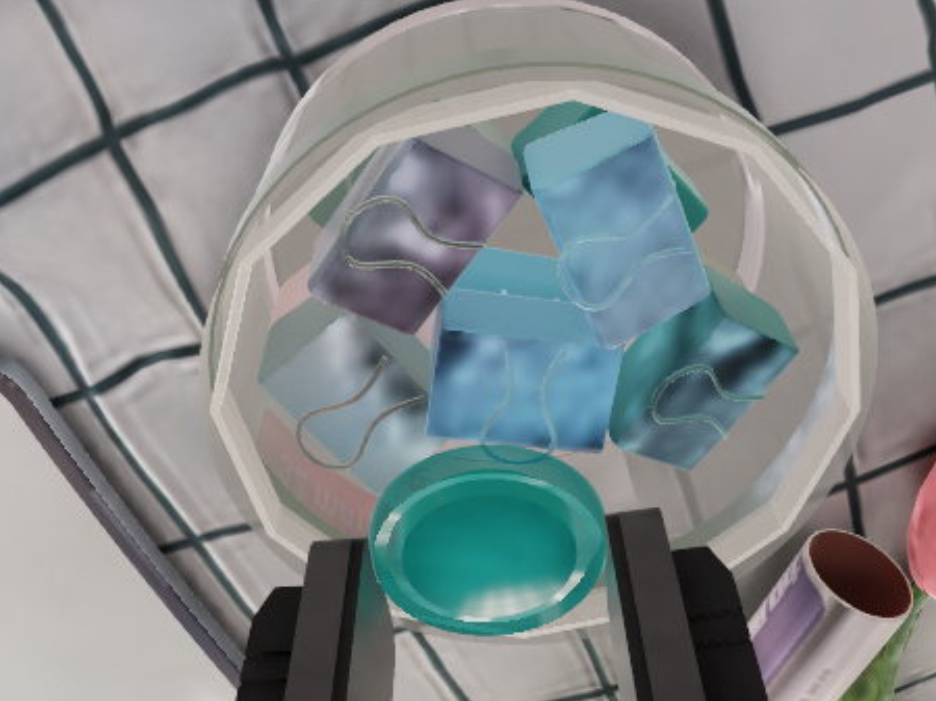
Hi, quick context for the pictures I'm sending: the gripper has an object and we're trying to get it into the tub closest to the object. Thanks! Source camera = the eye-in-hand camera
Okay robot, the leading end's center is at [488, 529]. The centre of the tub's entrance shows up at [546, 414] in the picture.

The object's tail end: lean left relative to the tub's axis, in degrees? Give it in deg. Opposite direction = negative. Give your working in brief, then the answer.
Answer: Leading end at [488, 529]
10 mm back along its center line: [490, 587]
If it were straight, that would be at [492, 587]
The difference has a component of 1.8 px left
At about 8.53 px/mm, that's 1.8 / 8.53 = 0.2 mm
Its tail end leans asin(0.2 / 10) = 1° that way, so its leading end points right
=> 1
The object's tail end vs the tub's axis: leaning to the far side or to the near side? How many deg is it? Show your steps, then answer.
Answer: If it were straight, the object would be seen about 43° from end-on
It's seen about 43° from end-on
Its tail end leans 43 - 43 = 0°
=> 0 degrees
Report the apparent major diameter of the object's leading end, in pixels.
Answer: 236 px
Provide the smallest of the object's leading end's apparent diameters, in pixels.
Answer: 171 px
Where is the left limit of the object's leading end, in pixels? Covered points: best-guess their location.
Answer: [371, 539]
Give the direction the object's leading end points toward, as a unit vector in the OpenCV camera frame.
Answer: [0.01, -0.51, 0.86]
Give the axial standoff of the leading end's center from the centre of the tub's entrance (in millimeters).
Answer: 22.2 mm
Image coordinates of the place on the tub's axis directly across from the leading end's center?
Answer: [563, 520]
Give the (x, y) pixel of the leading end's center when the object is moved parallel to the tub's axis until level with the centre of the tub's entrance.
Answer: [480, 422]
